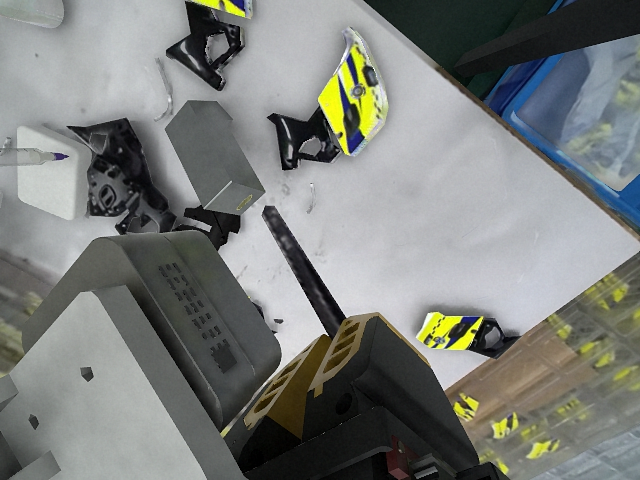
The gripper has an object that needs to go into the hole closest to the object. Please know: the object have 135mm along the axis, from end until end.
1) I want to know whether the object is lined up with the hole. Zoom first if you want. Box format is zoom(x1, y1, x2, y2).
zoom(210, 140, 320, 250)
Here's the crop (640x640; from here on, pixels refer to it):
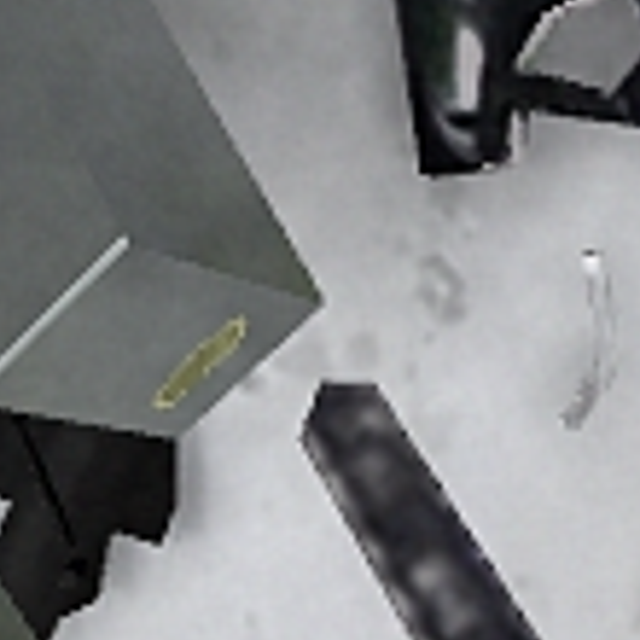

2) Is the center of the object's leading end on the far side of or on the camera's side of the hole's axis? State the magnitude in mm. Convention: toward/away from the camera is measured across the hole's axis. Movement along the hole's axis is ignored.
Camera's side, 2.2 mm

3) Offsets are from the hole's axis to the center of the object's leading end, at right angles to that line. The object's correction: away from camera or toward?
Away from the camera.

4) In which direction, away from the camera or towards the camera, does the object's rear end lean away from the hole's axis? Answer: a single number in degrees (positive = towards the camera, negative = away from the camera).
-1

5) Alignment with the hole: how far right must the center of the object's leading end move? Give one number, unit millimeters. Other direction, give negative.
-9.6

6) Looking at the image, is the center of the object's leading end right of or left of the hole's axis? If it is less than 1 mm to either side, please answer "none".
Right

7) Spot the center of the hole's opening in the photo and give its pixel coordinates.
x=200, y=362

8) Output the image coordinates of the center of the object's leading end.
x=318, y=385

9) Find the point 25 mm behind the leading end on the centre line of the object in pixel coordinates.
x=435, y=577

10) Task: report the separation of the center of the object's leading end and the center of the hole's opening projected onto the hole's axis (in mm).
9.9 mm

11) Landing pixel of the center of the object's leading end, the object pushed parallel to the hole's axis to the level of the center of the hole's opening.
x=276, y=311

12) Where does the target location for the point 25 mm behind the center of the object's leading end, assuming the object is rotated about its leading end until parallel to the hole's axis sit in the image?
x=429, y=580

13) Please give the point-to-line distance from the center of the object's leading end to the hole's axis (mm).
9.9 mm
